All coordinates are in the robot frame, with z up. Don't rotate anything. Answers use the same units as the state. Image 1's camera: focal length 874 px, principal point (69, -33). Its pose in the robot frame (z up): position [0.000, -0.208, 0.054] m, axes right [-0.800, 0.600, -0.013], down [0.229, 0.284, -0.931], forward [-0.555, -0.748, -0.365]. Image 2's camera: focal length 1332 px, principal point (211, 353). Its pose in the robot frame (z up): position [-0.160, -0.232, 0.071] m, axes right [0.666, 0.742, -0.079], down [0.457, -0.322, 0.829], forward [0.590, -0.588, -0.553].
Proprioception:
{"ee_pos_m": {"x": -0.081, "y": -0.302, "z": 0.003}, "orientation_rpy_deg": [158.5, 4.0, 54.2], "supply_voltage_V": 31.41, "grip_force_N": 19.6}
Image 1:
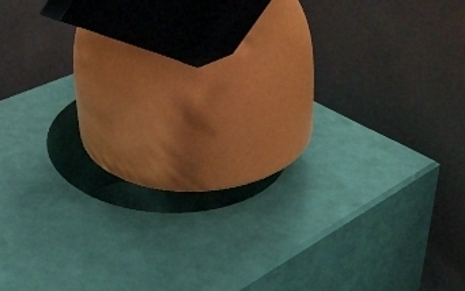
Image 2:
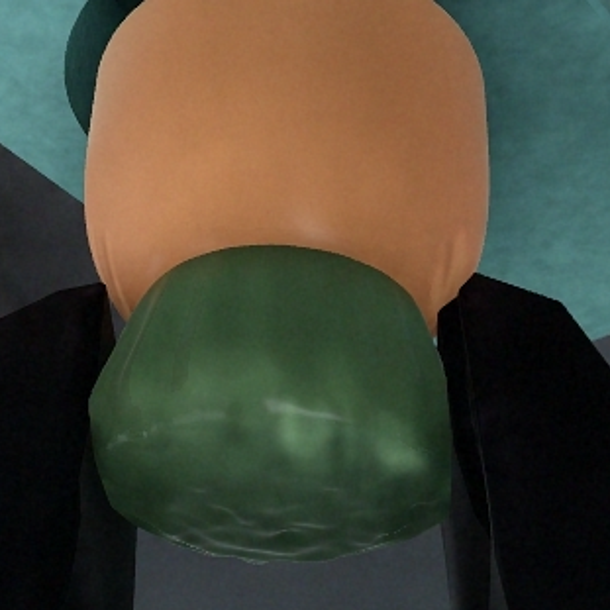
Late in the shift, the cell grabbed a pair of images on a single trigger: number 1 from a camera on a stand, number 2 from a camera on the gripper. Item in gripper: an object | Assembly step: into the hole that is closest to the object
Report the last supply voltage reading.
31.41 V

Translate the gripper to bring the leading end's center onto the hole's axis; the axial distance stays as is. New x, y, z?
{"x": -0.080, "y": -0.307, "z": 0.003}

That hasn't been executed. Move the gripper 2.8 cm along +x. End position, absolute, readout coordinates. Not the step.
{"x": -0.053, "y": -0.302, "z": 0.003}
